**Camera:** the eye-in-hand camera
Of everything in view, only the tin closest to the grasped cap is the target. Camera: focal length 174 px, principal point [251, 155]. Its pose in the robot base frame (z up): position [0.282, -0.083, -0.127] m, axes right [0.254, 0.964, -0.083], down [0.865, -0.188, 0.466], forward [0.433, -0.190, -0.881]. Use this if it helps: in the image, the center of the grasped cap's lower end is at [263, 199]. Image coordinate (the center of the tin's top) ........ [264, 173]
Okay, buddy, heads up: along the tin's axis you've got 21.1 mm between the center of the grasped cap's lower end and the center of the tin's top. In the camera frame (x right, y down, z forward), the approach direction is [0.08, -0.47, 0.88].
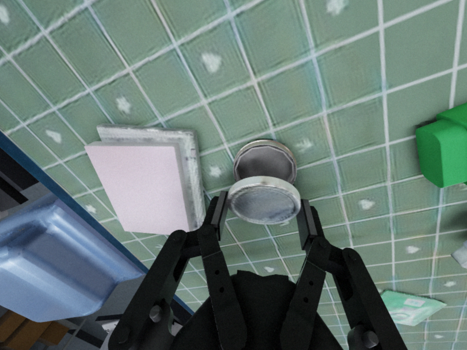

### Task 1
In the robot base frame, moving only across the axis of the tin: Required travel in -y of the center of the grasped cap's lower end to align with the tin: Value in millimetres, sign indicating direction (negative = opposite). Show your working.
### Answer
Move right ≈ 0.0 mm, along [0.25, 0.97, 0.00]
Move away from the camera ≈ -15.1 mm, along [0.97, -0.25, 0.00]
y: 0.0 × 0.97 + -15.1 × -0.25 = 3.8 mm
=> -3.8
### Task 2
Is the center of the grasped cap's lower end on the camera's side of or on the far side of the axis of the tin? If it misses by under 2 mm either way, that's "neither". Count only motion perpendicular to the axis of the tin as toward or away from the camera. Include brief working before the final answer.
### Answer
Leading end at [263, 199], tin at [264, 173]
Gap along the axis ≈ 21.1 mm
Pushed straight on, it lands at [263, 185]
Its miss has a component of 12.1 px away from the camera
Scale that way ≈ 0.8 px/mm
Offset = 12.1 / 0.8 = 15.1 mm
=> far side
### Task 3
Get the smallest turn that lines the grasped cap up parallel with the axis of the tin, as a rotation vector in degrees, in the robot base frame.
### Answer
[-4, -14, 0]
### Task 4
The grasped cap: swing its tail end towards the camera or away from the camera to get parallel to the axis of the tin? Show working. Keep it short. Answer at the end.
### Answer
If it were straight, the grasped cap would be seen about 42° from end-on
It's seen about 57° from end-on
Its tail end leans 57 - 42 = 15° away from the camera, so its leading end points towards the camera
=> towards
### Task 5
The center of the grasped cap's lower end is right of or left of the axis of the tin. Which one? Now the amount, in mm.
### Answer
0.0 mm
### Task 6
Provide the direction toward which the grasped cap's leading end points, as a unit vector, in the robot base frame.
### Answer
[-0.25, 0.07, -0.97]
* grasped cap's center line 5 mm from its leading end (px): [263, 203]
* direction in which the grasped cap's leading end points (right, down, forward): [0.08, -0.68, 0.73]
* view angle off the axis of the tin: 34°
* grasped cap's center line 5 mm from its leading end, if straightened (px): [263, 202]
